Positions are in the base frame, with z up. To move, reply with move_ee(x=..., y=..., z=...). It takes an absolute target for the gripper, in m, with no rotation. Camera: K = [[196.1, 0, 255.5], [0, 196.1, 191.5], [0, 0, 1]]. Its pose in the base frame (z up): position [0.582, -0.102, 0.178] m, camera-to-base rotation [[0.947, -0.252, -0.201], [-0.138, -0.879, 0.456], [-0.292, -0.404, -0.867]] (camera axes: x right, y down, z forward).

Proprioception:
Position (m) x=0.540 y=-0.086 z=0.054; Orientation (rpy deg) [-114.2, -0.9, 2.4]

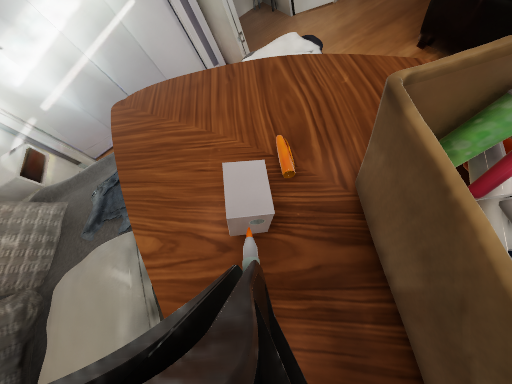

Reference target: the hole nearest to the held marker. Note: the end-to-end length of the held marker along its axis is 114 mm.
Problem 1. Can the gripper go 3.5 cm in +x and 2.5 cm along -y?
move_ee(x=0.575, y=-0.111, z=0.054)
